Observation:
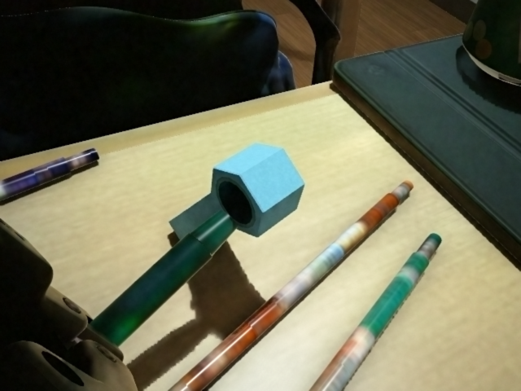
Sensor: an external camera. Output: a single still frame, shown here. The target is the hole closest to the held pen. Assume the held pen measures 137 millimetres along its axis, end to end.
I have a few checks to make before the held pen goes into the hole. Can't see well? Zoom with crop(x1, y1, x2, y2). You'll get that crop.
crop(90, 130, 290, 330)
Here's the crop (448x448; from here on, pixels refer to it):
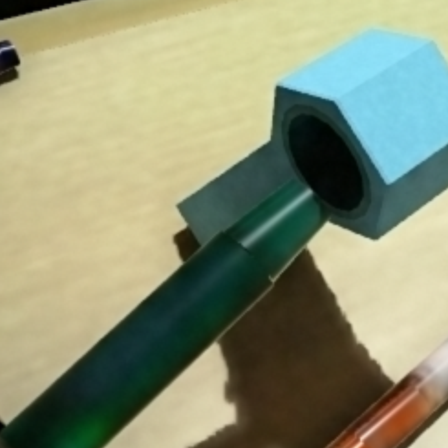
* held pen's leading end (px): [311, 197]
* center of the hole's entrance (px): [324, 163]
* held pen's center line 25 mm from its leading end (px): [191, 309]
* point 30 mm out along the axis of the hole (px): [165, 267]
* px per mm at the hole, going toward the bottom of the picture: 6.5
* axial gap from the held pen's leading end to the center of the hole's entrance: 2.6 mm
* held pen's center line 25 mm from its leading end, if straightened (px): [182, 284]
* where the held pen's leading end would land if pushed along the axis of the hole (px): [323, 189]
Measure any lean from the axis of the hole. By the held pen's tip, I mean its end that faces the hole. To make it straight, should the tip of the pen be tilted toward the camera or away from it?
The tip should be tilted 15° away from the camera.
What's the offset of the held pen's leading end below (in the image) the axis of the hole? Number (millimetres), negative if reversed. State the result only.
+3.3
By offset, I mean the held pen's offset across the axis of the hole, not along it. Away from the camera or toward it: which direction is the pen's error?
Away from the camera.
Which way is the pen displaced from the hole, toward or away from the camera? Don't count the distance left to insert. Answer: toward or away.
away
